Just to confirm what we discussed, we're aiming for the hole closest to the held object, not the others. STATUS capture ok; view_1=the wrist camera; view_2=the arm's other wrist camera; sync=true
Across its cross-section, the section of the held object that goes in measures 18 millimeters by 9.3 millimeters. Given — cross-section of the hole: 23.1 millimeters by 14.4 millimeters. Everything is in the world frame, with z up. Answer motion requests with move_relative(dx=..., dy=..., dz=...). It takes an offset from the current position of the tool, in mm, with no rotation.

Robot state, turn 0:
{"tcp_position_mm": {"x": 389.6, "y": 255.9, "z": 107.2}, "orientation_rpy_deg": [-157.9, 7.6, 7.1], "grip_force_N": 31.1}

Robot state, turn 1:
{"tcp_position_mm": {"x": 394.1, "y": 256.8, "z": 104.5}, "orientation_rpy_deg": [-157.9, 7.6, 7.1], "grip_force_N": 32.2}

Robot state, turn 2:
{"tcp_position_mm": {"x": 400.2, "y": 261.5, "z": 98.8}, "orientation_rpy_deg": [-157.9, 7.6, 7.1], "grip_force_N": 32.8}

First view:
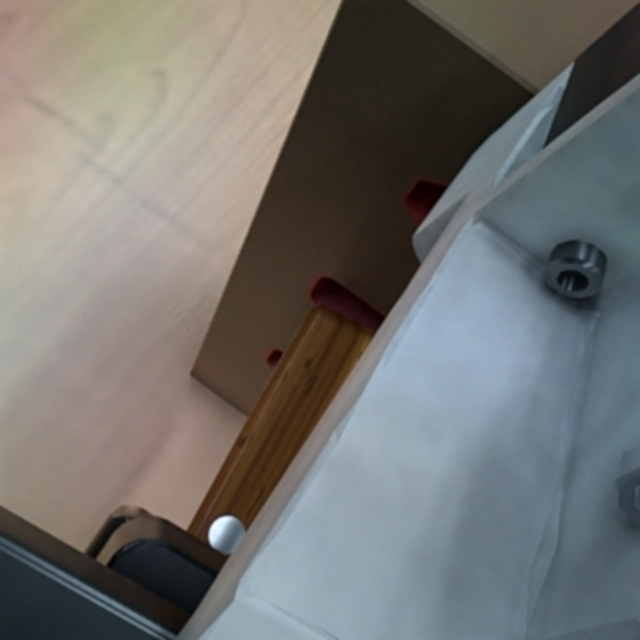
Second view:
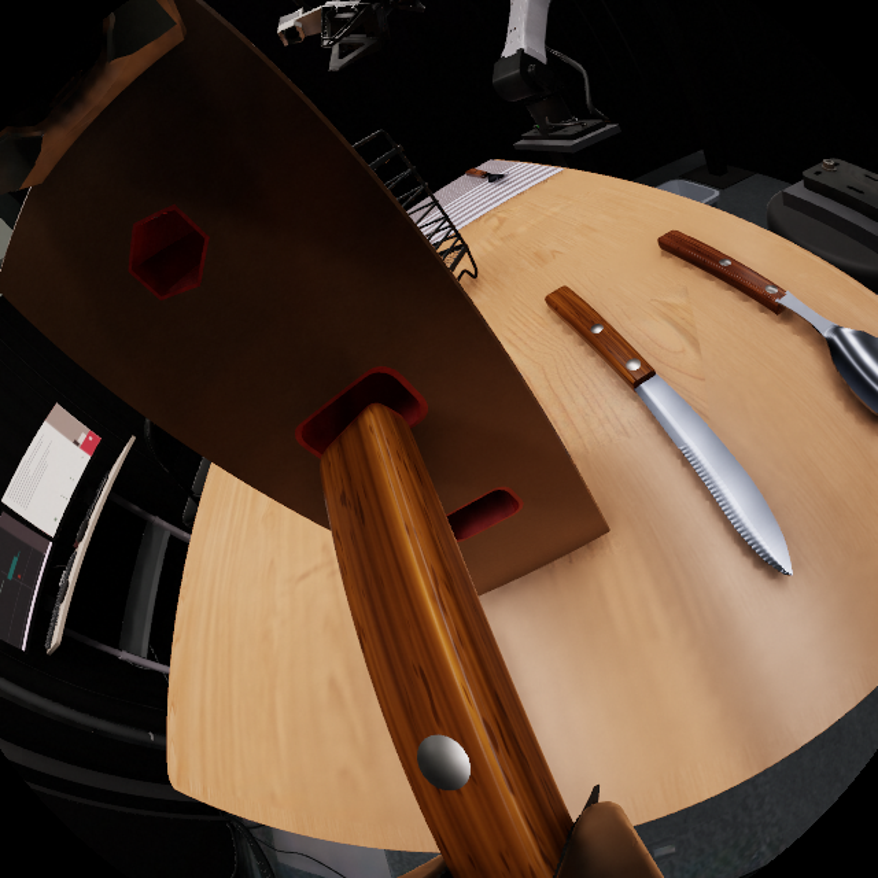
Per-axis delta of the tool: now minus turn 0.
{"x": 10.6, "y": 5.6, "z": -8.4}

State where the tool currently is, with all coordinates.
{"x": 400.2, "y": 261.5, "z": 98.8}
